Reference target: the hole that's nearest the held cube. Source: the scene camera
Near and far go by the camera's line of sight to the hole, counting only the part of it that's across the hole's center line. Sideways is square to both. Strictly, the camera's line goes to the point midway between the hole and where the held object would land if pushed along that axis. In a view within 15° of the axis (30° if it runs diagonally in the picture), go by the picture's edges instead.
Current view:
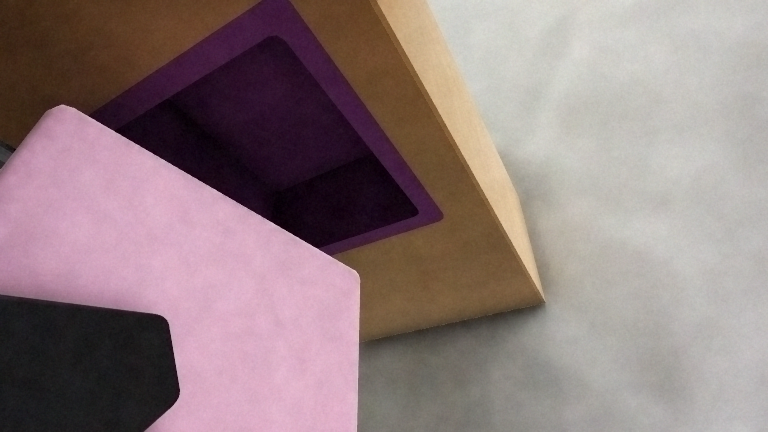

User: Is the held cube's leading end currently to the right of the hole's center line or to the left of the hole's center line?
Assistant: Left
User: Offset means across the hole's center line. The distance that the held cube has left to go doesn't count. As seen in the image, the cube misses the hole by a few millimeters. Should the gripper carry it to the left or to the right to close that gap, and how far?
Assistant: To the right, 17.1 mm
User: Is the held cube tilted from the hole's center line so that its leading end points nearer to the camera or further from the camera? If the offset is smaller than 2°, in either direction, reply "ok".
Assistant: ok
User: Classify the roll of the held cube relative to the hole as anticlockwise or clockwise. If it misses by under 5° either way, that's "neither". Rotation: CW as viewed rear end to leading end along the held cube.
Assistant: Anticlockwise
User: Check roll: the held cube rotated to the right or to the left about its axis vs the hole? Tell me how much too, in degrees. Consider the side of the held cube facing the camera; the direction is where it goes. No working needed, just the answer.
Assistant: Left, 9°
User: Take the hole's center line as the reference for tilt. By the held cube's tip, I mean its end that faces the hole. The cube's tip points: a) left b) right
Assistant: a
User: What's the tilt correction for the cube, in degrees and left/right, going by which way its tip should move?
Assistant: 2° right
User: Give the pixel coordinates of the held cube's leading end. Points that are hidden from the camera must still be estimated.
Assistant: (162, 261)
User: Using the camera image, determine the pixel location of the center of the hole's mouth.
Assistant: (266, 185)
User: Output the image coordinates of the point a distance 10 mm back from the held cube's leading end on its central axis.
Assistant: (147, 304)
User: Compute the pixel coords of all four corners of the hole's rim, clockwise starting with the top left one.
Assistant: (81, 150), (277, 30), (421, 214), (260, 267)
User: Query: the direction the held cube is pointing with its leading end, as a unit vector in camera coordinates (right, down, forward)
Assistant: [-0.02, -0.80, 0.60]
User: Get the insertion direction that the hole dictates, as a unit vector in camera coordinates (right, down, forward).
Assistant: [0.01, -0.79, 0.62]
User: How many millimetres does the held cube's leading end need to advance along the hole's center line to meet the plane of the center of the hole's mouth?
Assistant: 28.2 mm
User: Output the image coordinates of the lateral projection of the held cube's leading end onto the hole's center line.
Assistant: (243, 276)
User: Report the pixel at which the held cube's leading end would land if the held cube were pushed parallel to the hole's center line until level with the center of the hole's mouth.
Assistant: (199, 167)
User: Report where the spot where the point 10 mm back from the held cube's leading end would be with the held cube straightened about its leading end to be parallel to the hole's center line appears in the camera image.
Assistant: (145, 303)
